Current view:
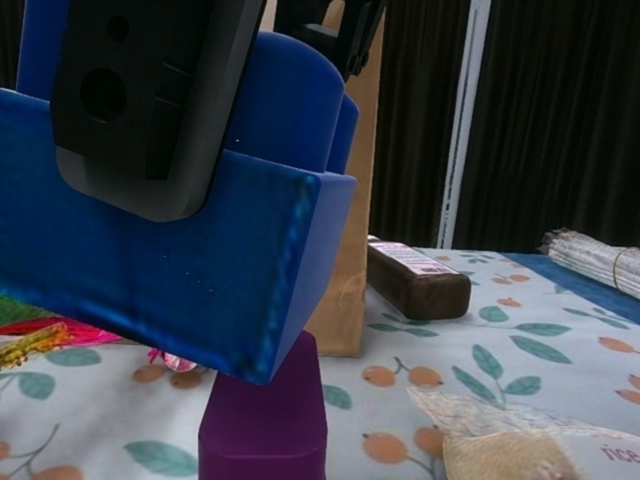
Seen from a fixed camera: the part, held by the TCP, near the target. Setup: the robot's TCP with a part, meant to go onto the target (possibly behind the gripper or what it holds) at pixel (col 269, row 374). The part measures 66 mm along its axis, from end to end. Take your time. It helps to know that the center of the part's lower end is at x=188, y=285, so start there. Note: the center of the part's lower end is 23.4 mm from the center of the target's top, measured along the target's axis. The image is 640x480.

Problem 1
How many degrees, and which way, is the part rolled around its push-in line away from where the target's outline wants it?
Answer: 15° clockwise.
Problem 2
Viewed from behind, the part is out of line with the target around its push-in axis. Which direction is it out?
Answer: Clockwise
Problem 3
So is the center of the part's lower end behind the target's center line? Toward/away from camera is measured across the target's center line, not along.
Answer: yes
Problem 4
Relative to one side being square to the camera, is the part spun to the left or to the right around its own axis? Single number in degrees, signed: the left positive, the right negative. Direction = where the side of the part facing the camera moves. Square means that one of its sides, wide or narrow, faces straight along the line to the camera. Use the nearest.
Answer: 25
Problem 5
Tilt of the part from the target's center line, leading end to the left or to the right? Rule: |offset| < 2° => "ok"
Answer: left
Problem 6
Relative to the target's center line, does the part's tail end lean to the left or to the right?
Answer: right
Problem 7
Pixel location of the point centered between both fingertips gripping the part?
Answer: x=222, y=186
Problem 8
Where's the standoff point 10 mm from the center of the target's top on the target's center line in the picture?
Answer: x=270, y=339
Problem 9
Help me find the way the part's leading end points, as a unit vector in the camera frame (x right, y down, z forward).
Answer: [-0.25, 0.95, 0.19]
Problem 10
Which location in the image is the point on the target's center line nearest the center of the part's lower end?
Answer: x=272, y=290
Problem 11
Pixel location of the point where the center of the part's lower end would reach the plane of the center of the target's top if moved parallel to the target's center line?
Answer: x=189, y=369
